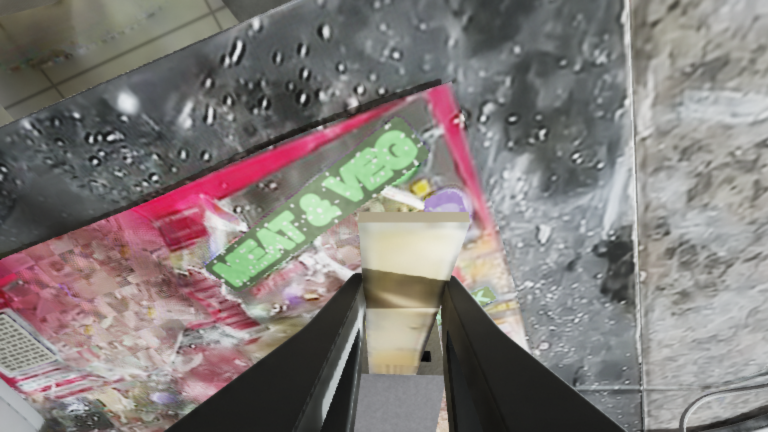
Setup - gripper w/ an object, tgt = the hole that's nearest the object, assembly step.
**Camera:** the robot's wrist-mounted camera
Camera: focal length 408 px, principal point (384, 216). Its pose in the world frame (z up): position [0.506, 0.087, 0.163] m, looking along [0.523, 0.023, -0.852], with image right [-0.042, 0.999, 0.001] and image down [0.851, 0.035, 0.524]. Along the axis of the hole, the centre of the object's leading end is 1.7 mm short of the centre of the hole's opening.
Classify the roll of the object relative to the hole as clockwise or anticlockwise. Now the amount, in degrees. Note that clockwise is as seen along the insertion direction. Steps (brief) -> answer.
Across its leading end, its midline runs from (369, 370) to (416, 372)
Matched to the hole, that would run from (369, 371) to (415, 371)
So it's rolled about 1° clockwise
Answer: Clockwise, 1°

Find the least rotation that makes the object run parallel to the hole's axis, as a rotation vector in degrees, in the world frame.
[0, -25, -2]

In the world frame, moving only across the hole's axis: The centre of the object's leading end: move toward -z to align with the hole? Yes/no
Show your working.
Move to the right ≈ 5.2 mm, along [0.00, 0.99, 0.11]
Move further from the camera ≈ 11.1 mm, along [0.00, 0.11, -0.99]
z: 5.2 × 0.11 + 11.1 × -0.99 = -10.4 mm
Answer: Yes

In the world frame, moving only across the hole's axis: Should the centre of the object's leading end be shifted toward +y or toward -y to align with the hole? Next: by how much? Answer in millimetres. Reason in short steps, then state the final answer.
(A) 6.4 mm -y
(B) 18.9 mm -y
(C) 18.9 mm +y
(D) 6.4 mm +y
Move to the right ≈ 5.2 mm, along [0.00, 0.99, 0.11]
Move further from the camera ≈ 11.1 mm, along [0.00, 0.11, -0.99]
y: 5.2 × 0.99 + 11.1 × 0.11 = 6.4 mm
Answer: D

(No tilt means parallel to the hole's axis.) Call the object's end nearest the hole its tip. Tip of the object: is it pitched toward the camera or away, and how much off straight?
Away, 25°

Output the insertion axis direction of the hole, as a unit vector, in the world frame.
[1.00, 0.00, 0.00]

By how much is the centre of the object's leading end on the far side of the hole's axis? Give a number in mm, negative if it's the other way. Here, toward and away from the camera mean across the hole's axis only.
-11.1

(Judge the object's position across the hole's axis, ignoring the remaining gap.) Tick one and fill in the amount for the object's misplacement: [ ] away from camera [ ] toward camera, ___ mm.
Toward camera, 11.1 mm

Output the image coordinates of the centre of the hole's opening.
(405, 355)

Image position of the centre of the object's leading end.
(392, 371)

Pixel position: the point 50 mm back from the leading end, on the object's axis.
(396, 338)

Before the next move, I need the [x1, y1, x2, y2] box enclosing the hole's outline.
[379, 349, 431, 362]

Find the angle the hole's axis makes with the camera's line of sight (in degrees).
40°

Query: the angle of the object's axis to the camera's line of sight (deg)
13°

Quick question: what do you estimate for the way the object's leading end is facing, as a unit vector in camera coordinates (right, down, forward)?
[-0.01, 0.56, 0.83]

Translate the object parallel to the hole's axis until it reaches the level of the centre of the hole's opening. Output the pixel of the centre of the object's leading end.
(392, 373)

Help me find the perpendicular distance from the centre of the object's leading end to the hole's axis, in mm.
12.3 mm
